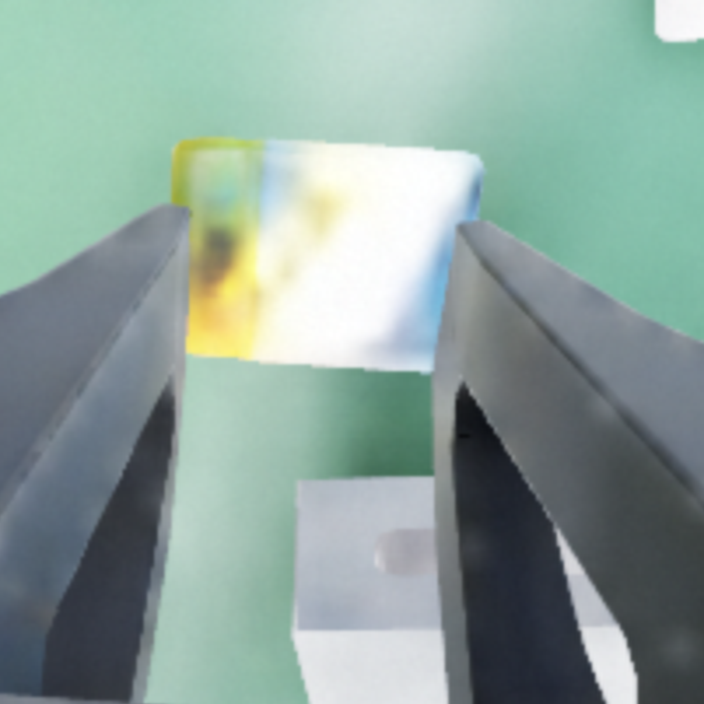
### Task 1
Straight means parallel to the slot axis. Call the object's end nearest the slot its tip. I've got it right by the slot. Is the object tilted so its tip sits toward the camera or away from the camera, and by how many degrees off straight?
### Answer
Tip toward the camera, 11.3°

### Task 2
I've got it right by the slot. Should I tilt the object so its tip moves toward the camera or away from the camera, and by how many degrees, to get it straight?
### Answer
Tip away from the camera, 11.3°

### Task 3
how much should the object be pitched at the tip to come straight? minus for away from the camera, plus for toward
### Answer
-11.3°

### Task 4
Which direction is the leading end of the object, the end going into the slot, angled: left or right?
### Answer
left

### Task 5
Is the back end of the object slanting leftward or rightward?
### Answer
It slants rightward.

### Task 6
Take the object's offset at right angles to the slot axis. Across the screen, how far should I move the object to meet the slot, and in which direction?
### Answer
15.9 mm to the right

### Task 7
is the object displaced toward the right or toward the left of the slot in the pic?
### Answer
toward the left

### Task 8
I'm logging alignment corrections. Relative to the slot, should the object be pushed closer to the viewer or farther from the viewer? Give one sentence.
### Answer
It should be pushed closer to the viewer.

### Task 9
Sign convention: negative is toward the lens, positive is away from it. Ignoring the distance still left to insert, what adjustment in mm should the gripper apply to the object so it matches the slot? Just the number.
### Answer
-1.8

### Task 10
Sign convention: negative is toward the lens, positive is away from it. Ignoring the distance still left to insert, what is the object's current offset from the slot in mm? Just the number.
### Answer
1.8
